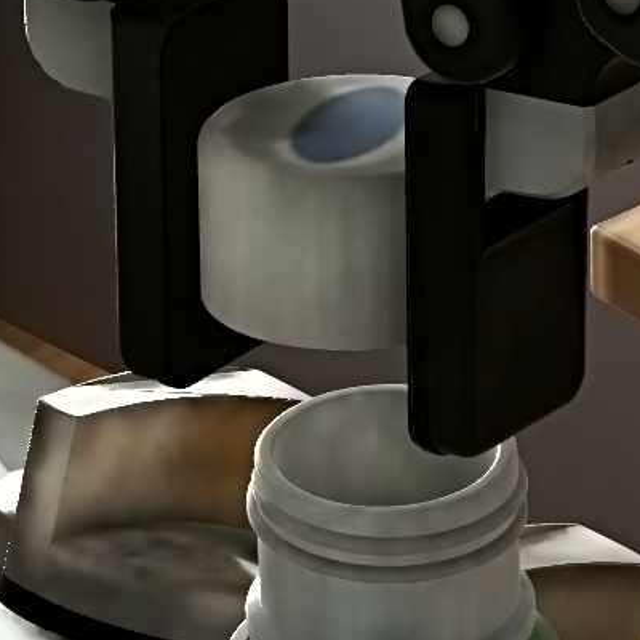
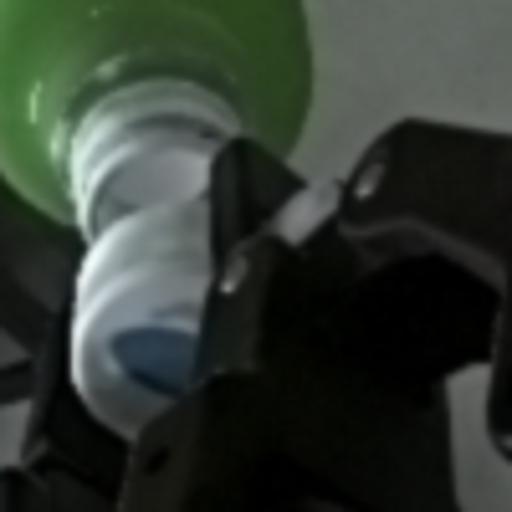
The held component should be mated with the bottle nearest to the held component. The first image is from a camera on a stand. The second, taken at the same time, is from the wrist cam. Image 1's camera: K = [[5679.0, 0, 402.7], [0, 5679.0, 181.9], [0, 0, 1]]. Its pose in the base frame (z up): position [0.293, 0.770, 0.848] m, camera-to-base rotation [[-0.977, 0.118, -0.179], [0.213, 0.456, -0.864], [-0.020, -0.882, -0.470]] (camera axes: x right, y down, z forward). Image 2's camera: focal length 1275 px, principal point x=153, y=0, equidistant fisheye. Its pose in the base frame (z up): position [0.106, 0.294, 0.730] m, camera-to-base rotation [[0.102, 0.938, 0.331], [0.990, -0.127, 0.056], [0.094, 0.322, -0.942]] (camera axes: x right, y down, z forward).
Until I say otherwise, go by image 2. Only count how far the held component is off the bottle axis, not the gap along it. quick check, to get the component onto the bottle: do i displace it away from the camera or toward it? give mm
toward the camera, 2.4 mm
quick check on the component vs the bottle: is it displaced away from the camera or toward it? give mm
away from the camera, 2.4 mm
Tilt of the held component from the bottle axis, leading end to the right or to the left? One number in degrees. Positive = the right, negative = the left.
6
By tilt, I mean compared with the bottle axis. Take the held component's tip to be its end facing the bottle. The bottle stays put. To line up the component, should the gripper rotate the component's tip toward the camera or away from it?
Rotate the tip 2° toward the camera.
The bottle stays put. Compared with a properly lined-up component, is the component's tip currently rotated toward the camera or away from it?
The tip is rotated 2° away from the camera.
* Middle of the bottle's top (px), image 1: x=385, y=446
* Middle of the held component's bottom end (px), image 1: x=357, y=289
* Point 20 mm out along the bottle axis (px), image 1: x=381, y=267
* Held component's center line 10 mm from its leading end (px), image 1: x=353, y=192
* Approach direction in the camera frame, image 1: [0.02, 0.88, 0.47]
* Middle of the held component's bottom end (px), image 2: x=187, y=296
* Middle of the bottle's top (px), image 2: x=171, y=219
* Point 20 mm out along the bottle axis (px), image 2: x=187, y=290
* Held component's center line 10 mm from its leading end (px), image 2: x=187, y=337
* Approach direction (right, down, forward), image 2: [-0.09, -0.32, 0.94]
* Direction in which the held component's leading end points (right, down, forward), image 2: [0.02, -0.32, 0.95]
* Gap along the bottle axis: 17.9 mm
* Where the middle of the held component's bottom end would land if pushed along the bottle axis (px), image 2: x=173, y=233
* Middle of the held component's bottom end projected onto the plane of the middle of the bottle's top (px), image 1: x=361, y=449
